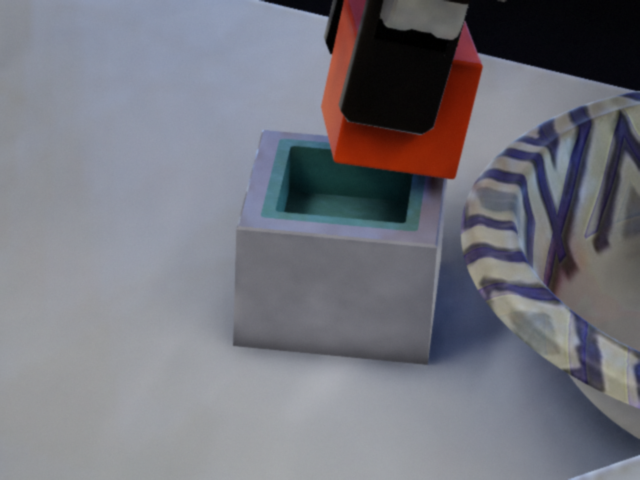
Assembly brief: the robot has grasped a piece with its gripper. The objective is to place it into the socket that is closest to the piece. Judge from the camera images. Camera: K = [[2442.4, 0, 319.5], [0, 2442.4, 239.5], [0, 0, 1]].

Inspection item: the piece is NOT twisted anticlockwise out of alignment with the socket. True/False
False

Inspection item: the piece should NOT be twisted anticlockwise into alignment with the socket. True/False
True

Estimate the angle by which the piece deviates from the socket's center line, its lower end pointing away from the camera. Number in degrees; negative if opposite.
-5

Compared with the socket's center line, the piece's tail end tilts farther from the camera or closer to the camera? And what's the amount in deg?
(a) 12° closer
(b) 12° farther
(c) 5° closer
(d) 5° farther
d

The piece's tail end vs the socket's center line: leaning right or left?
Right

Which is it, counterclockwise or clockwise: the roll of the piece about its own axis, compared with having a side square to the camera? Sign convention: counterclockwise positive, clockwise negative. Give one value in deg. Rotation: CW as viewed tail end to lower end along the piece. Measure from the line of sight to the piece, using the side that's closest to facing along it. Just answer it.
13

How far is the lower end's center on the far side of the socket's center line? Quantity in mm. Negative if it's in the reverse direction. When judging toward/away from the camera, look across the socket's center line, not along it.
8.9

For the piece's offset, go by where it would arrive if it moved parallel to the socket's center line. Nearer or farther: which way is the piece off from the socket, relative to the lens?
Farther

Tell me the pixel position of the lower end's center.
(386, 144)

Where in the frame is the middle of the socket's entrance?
(346, 183)

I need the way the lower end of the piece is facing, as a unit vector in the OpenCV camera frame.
[-0.20, 0.87, 0.45]

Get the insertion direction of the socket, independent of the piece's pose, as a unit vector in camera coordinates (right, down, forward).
[-0.04, 0.85, 0.53]

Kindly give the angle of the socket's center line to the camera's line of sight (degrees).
59

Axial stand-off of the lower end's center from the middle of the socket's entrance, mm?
6.3 mm

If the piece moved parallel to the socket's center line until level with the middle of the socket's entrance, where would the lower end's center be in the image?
(384, 166)
